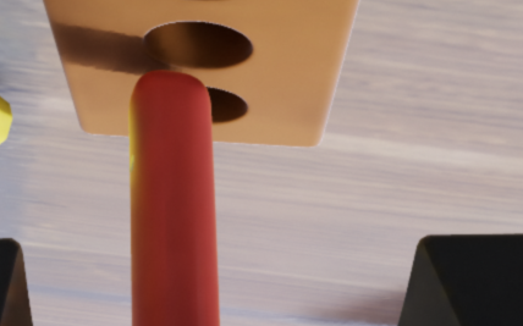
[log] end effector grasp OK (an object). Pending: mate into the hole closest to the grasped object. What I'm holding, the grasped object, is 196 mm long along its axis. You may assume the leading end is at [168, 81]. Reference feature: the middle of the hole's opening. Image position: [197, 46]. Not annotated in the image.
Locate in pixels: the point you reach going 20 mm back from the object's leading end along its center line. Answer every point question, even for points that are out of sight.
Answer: [162, 176]

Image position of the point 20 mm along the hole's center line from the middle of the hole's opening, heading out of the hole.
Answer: [190, 150]

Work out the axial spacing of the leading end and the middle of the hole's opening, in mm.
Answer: 4

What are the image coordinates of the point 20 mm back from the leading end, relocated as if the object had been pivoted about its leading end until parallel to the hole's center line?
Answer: [160, 184]

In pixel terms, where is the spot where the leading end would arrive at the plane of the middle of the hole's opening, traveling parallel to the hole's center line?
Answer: [170, 60]

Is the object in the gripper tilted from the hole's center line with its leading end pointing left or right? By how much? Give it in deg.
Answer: 0.9 deg left

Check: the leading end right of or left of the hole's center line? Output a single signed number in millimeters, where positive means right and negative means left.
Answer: -5

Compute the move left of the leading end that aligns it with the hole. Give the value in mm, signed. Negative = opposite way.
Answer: -5

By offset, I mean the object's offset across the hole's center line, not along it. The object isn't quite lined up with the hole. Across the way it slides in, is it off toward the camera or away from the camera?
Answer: away

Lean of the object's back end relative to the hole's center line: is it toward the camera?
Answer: yes

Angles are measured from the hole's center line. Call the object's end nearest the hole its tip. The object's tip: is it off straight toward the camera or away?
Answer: Away, by 9.9°.
